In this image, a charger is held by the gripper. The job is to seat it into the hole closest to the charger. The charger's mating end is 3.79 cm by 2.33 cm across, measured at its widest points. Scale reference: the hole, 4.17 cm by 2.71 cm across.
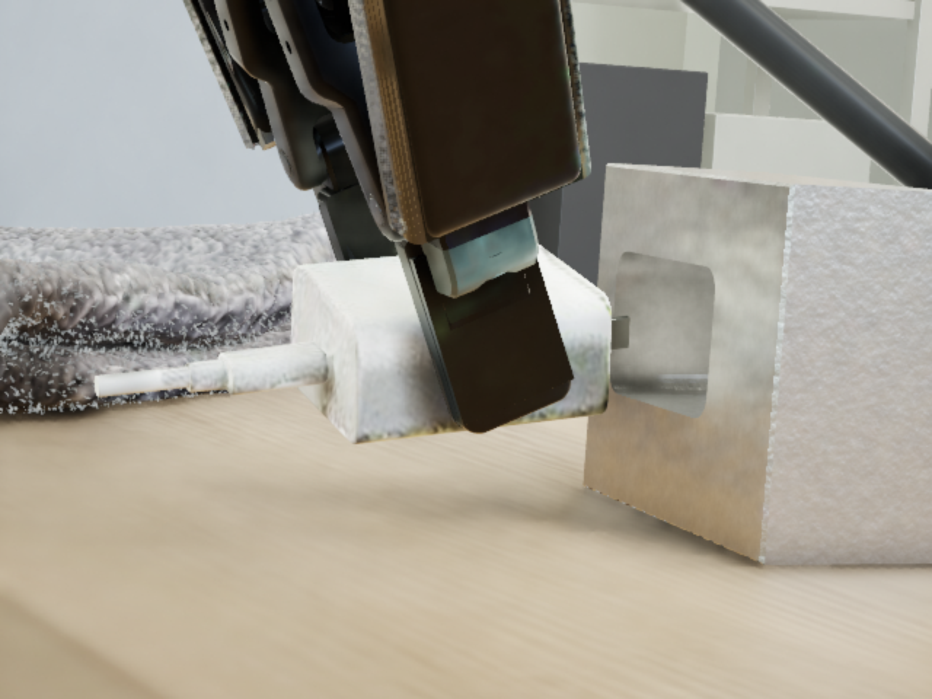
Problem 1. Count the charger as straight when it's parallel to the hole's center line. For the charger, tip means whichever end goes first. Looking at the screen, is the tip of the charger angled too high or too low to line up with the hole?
Too high
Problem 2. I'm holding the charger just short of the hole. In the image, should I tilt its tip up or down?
Down
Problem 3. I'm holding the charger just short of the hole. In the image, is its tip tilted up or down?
Up
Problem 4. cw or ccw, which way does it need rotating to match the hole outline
ccw
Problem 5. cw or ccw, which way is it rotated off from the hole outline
cw
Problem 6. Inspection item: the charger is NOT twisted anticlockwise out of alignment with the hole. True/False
True
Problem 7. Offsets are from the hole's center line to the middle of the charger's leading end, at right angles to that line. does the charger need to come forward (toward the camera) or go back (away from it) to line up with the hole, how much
forward, 9 mm
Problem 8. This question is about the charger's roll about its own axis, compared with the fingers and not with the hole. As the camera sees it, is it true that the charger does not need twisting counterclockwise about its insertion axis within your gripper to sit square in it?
No
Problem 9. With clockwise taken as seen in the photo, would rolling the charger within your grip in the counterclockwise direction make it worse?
No
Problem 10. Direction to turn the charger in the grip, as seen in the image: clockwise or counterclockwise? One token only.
counterclockwise
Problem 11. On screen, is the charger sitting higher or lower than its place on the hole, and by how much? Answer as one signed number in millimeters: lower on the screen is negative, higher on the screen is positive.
+2 mm
